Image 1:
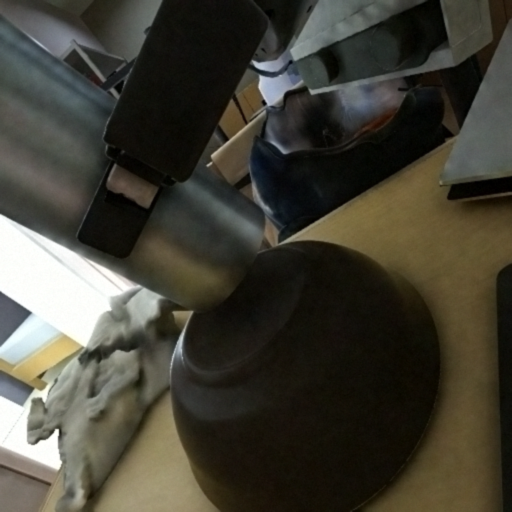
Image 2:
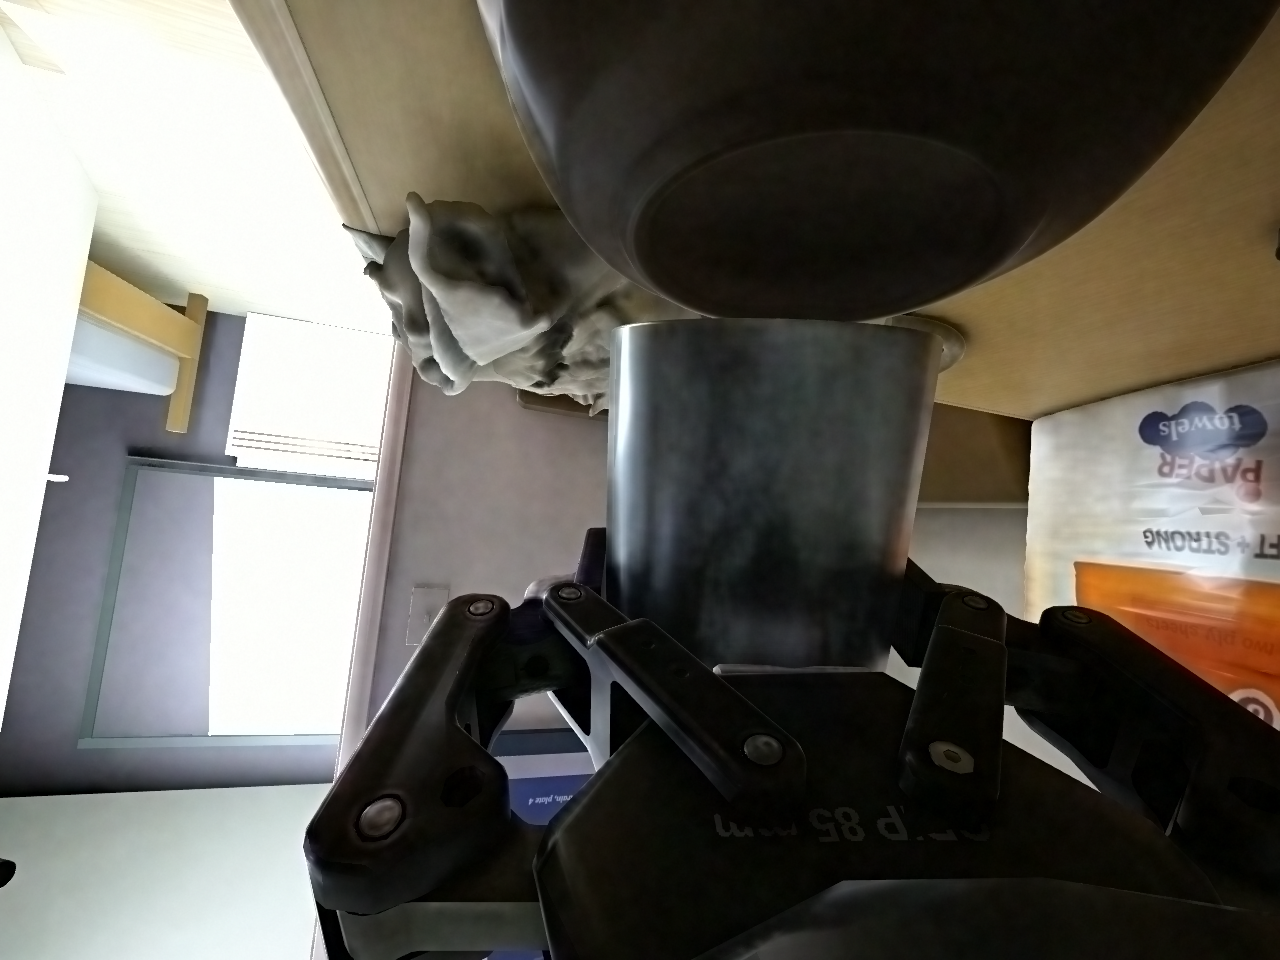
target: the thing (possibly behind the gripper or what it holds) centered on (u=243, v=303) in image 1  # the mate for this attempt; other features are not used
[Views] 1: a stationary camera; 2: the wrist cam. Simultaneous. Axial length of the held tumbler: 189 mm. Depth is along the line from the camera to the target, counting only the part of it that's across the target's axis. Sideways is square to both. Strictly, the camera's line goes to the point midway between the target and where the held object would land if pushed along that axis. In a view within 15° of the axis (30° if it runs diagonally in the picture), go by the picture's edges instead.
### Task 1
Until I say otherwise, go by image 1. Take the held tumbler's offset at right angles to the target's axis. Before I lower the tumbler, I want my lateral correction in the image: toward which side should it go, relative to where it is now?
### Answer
The left.

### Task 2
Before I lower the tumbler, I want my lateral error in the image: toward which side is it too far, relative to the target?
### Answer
The right.

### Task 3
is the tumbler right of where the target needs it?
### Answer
yes

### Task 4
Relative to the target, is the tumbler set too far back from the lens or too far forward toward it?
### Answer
Too far back from the lens, 11 mm.

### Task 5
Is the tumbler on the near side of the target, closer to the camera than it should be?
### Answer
No

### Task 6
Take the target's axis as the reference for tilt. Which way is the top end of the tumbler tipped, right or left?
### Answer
It's tipped left.

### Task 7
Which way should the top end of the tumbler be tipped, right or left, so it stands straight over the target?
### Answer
It should be tipped right.

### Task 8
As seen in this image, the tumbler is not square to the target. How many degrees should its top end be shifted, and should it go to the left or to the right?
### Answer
15 degrees, to the right
